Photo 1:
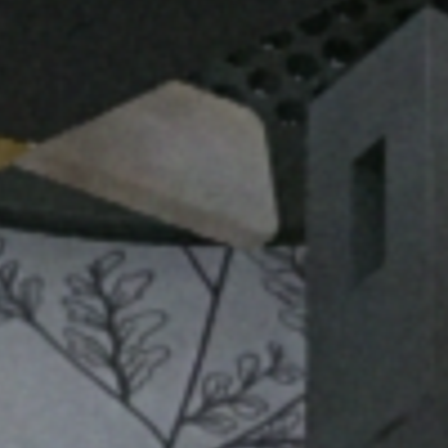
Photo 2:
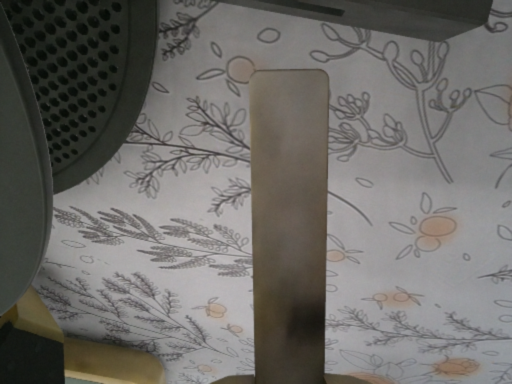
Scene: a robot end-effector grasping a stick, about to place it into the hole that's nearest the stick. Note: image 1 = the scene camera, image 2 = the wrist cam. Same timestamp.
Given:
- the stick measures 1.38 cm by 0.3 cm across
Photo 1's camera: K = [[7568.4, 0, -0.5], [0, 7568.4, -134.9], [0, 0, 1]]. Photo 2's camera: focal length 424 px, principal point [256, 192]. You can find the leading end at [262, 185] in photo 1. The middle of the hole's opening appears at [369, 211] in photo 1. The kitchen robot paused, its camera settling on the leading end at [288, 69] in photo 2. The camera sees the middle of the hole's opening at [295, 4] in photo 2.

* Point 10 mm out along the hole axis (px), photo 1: [280, 161]
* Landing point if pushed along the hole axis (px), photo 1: [349, 234]
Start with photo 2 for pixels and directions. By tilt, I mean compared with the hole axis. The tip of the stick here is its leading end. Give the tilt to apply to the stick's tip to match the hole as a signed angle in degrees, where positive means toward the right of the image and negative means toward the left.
+11°
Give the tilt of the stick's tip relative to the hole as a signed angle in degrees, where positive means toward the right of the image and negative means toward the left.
-11°
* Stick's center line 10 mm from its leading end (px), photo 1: [174, 151]
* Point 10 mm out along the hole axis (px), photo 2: [283, 68]
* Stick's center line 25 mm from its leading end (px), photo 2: [288, 210]
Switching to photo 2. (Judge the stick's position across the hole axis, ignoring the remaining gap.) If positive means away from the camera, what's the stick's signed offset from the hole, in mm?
+2.7 mm
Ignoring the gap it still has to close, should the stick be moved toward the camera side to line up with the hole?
Yes
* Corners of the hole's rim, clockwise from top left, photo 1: [351, 161], [386, 132], [386, 262], [351, 291]
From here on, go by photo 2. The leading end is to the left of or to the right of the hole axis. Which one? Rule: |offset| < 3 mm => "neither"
neither
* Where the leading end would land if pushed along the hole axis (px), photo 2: [300, 9]
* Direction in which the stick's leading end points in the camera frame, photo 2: [-0.02, -0.98, -0.20]
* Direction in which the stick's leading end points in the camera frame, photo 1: [0.78, 0.31, 0.54]
